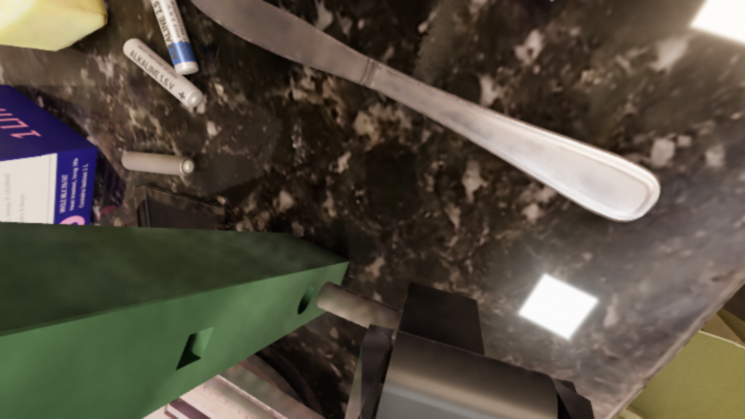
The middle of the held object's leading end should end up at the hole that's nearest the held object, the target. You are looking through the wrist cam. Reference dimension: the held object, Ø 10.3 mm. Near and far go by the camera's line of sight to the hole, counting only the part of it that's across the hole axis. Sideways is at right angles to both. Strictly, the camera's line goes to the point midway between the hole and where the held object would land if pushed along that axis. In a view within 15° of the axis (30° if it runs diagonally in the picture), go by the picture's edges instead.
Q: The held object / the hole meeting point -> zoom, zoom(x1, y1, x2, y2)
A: zoom(260, 220, 410, 370)
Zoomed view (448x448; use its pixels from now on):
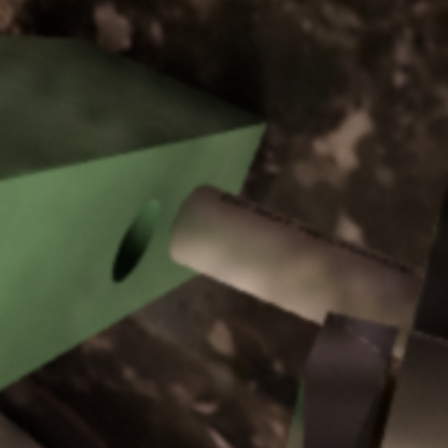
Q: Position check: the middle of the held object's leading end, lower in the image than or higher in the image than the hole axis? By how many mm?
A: higher, 5 mm
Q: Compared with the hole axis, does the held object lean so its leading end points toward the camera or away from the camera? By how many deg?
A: away, 9°
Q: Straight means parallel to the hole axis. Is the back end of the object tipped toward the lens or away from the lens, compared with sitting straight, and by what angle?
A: Toward the lens, 9°
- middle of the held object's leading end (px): (187, 220)
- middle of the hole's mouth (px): (136, 241)
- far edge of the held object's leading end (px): (201, 227)
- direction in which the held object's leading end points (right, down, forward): [-0.90, -0.27, 0.35]
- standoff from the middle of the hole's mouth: 5 mm
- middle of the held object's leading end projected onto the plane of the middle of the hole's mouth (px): (154, 204)
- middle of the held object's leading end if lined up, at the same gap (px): (170, 258)
